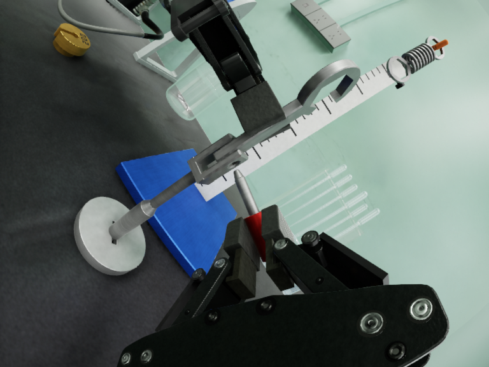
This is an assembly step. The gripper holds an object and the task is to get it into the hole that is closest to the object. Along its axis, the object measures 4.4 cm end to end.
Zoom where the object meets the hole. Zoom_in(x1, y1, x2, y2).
zoom_in(200, 120, 310, 230)
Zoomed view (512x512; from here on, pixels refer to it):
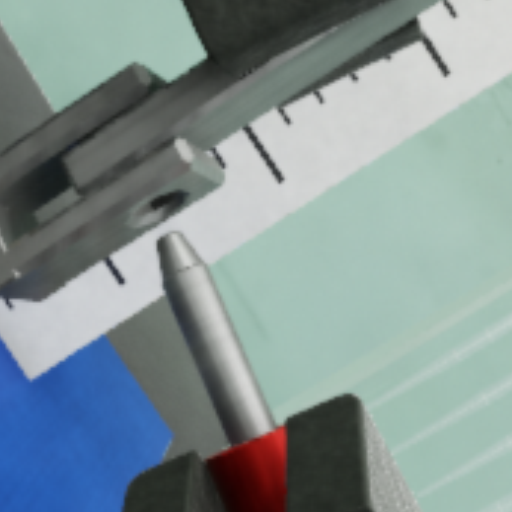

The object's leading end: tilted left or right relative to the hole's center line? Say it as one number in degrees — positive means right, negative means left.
4

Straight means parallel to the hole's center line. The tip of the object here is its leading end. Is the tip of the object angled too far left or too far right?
Too far right

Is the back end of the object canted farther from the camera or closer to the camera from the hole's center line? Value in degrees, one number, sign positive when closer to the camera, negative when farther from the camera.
-5

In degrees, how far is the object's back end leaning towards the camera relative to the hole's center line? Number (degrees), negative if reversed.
-5

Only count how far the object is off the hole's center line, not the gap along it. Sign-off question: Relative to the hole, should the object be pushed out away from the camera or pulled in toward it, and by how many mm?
Out away from the camera, 2.5 mm

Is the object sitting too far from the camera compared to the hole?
No
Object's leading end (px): (167, 235)
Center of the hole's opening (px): (157, 208)
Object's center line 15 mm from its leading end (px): (227, 374)
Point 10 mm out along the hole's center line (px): (201, 292)
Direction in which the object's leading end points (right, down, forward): [-0.39, -0.91, 0.12]
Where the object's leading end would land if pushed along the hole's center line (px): (150, 203)
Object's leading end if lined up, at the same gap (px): (173, 239)
